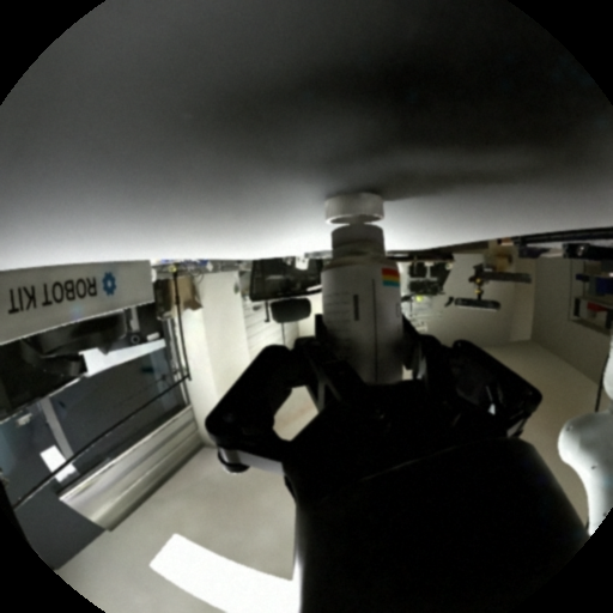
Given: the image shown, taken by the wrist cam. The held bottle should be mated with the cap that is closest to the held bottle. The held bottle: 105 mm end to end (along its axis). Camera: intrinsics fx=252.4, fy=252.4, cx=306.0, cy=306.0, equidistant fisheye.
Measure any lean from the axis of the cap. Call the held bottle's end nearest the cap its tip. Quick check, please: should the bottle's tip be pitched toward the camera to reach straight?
Yes
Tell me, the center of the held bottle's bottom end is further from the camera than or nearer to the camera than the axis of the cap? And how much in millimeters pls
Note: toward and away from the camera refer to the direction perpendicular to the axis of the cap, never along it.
Unclear from this view: somewhere between 18.0 mm nearer and 2.0 mm further. A closer look or another angle would help.
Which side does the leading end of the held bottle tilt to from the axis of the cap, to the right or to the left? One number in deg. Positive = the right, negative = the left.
-1
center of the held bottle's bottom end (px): (357, 233)
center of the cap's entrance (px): (355, 220)
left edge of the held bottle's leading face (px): (331, 235)
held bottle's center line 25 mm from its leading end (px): (360, 270)
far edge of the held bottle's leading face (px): (357, 241)
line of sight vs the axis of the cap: 80°
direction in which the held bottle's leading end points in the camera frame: [-0.03, -1.00, 0.06]
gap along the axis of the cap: 9.3 mm
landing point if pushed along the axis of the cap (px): (356, 219)
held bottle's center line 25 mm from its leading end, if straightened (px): (359, 270)
